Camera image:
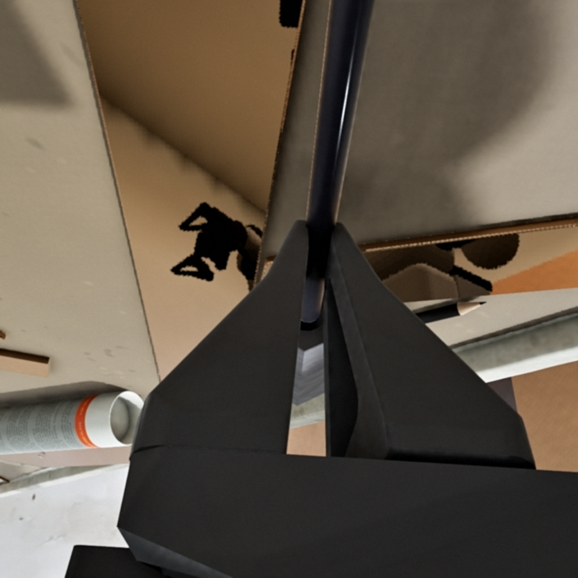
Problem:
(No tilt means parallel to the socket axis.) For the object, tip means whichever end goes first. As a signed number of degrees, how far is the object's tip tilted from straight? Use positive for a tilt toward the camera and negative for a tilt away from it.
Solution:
+8°
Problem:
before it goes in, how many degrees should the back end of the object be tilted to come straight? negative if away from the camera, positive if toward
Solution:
+8°
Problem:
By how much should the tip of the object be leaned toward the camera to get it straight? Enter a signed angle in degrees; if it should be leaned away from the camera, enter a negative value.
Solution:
-8°
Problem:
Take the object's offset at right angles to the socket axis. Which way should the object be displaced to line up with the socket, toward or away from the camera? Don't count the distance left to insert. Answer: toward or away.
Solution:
away
